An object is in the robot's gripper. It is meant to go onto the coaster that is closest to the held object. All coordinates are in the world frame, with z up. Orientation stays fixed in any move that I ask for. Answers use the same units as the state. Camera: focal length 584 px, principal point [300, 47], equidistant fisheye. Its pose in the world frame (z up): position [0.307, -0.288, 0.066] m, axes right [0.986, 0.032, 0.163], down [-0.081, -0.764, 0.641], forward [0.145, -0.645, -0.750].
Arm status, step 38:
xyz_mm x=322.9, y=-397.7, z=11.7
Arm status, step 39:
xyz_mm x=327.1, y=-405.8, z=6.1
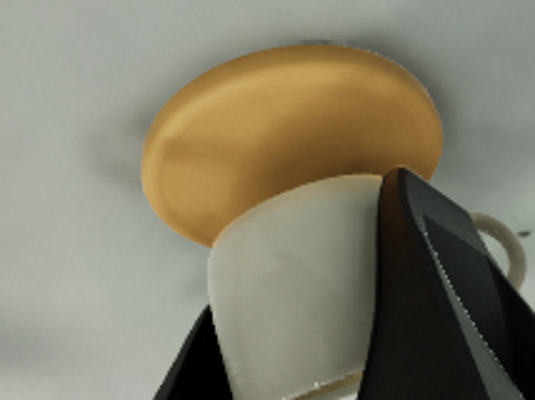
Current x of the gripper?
327.1 mm
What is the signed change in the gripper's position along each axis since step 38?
x=4.2, y=-8.1, z=-5.6
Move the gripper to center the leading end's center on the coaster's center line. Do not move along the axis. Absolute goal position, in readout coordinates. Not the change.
x=326.9, y=-402.5, z=6.1
